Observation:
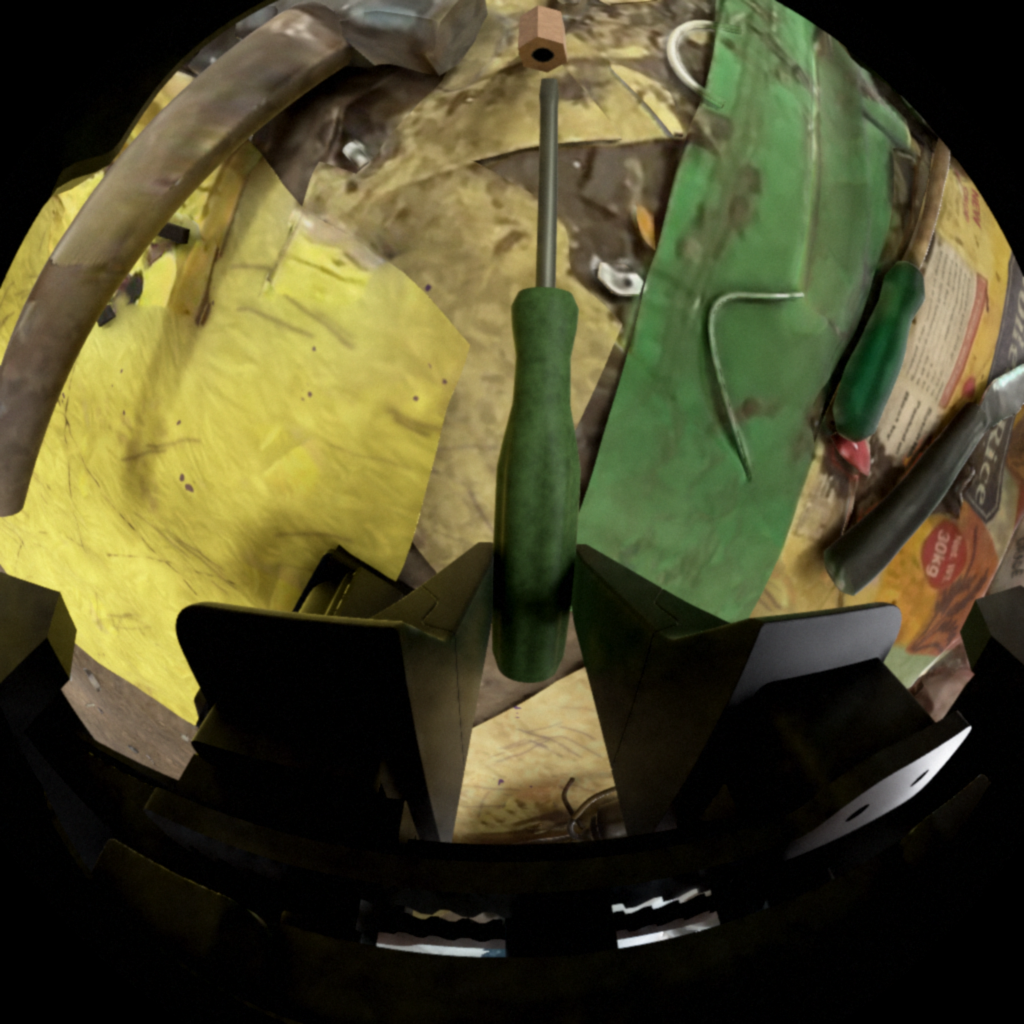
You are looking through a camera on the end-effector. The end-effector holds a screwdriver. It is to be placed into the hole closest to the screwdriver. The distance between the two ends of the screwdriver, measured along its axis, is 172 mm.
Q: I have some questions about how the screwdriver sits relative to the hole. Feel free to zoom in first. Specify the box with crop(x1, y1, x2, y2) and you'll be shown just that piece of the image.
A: crop(460, 10, 600, 150)
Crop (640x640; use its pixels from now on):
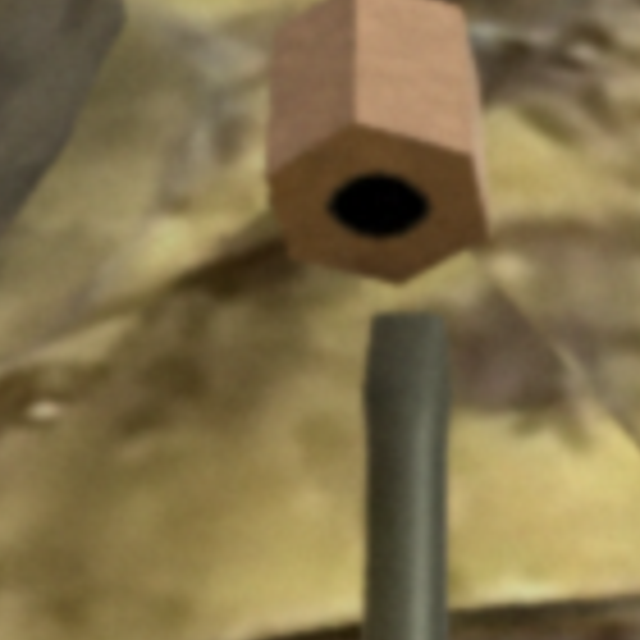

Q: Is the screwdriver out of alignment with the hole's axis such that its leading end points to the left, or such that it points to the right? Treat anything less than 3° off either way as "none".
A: none

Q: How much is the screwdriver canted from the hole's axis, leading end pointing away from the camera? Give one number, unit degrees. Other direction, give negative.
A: -11

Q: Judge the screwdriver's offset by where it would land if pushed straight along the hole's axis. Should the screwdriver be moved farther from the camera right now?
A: Yes

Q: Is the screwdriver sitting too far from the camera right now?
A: No

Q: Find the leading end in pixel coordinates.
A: [407, 315]

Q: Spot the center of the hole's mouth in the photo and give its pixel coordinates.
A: [378, 206]

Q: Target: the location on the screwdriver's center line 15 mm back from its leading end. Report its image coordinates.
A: [406, 468]

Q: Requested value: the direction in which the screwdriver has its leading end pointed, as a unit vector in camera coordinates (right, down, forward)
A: [0.04, -0.97, -0.24]

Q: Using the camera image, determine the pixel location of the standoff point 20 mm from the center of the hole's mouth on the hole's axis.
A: [379, 338]

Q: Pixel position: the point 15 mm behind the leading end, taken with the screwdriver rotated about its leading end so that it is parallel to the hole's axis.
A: [409, 437]

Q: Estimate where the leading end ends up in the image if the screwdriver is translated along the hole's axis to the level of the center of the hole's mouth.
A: [404, 168]

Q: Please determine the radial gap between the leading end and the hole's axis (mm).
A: 4.1 mm
